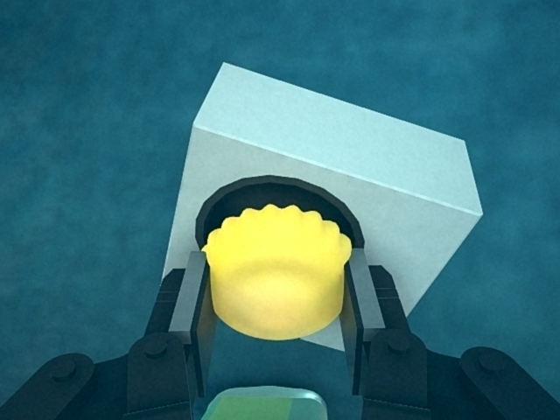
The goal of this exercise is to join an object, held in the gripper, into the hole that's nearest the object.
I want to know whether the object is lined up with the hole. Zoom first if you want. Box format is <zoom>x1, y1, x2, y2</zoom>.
<zoom>140, 90, 430, 380</zoom>
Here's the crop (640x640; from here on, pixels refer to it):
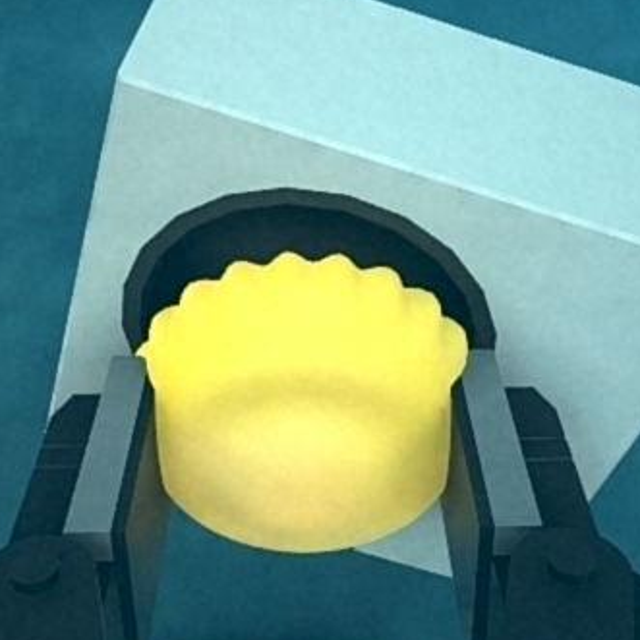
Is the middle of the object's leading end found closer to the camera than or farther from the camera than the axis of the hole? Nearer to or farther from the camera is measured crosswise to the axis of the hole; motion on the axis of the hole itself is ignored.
Farther
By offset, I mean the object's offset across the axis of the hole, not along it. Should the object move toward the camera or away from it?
toward
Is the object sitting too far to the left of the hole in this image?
No
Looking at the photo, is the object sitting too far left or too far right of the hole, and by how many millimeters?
Too far right, 0.6 mm
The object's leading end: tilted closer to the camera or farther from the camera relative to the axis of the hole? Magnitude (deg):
Farther, 1°
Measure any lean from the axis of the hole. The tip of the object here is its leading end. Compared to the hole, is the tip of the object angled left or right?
Left.
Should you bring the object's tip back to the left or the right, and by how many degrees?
The right, 7°
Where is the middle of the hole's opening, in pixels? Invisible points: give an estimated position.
(305, 340)
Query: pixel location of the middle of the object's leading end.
(304, 368)
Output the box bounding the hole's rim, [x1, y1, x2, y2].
[140, 203, 476, 452]
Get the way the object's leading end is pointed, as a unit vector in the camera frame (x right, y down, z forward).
[0.00, -0.64, 0.76]
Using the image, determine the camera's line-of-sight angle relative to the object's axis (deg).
45°
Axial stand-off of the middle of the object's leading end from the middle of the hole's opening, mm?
3.5 mm
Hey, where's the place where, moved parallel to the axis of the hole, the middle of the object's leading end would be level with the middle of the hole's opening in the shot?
(308, 350)
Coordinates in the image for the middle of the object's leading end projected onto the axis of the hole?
(302, 357)
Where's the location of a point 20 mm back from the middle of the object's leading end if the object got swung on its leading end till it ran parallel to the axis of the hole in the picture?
(283, 480)
